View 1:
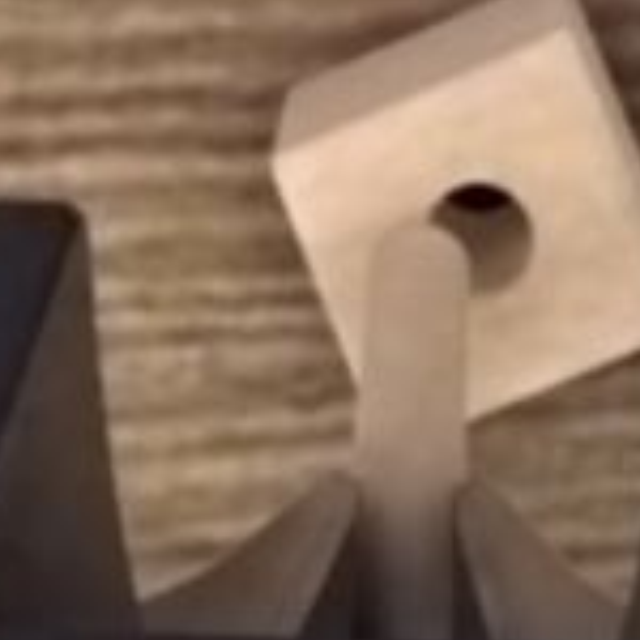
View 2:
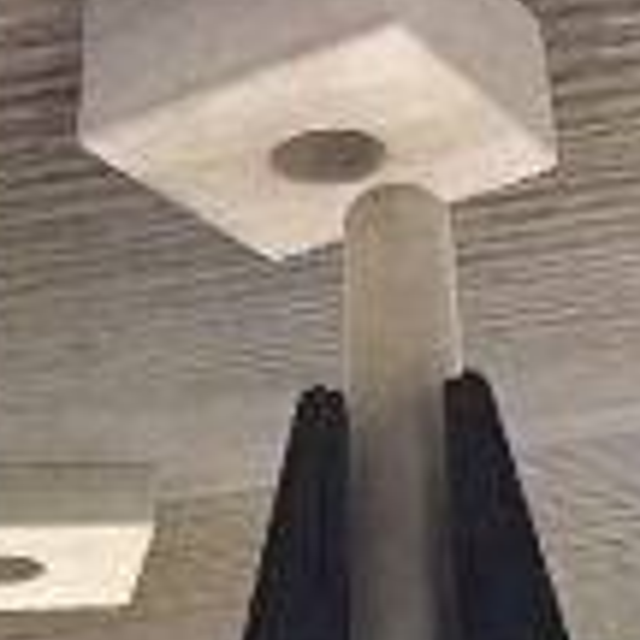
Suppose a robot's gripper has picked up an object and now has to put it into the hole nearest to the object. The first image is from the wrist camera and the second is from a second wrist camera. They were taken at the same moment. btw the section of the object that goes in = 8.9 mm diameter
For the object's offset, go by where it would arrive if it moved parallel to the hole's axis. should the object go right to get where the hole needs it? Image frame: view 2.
no
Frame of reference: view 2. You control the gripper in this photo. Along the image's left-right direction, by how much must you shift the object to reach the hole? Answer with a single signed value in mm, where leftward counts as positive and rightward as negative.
+5 mm
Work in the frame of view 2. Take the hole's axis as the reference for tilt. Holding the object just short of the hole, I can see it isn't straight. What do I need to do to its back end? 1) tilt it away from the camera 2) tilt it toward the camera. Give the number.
1
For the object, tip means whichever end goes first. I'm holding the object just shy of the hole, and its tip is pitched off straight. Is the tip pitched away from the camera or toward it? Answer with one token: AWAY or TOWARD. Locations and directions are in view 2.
AWAY
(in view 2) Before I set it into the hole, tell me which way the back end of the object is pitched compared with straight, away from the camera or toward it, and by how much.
Toward the camera by 18°
